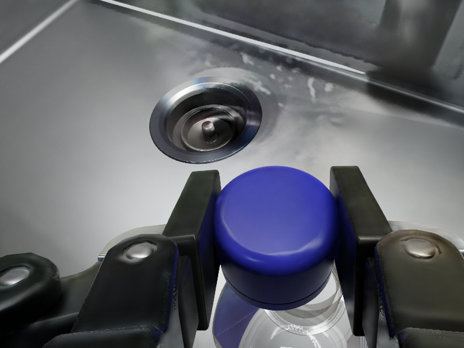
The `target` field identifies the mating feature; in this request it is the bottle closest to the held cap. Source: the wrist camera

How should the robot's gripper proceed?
Tilt the held cap's upper end 7.5° toward the camera, pivoting on its leading end. Move the held cap 8.6 mm right and 3.0 mm away from the camera. Then slide it straight on.
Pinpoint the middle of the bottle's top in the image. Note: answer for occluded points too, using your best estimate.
(305, 267)
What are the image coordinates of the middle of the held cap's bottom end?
(275, 256)
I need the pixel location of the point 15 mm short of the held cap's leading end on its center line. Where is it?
(274, 226)
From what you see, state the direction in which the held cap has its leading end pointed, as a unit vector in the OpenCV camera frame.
[0.10, 0.65, 0.75]
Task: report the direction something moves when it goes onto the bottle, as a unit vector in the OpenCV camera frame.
[0.11, 0.54, 0.83]
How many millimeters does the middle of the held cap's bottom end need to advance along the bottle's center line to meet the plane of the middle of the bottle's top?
15.5 mm
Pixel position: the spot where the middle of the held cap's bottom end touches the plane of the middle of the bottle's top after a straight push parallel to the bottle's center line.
(277, 275)
